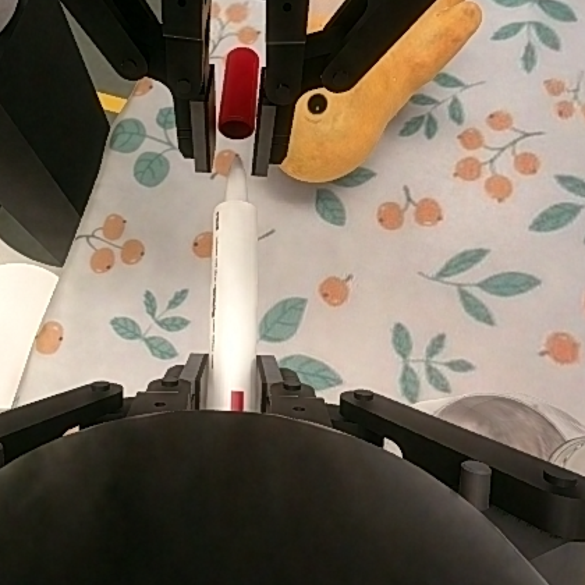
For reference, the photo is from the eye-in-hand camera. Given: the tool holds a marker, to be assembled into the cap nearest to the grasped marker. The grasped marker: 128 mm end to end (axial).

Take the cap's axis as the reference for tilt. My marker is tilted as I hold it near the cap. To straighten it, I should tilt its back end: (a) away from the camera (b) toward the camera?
a
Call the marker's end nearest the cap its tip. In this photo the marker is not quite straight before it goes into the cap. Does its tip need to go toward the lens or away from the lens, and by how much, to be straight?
Toward the lens, 5°
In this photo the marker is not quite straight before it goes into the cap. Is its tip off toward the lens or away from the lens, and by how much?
Away from the lens, 5°
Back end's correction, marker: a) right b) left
b
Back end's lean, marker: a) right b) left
a
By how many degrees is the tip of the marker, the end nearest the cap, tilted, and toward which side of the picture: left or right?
3° to the left
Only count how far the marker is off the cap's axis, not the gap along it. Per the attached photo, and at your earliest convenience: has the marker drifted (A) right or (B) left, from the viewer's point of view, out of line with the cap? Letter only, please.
A
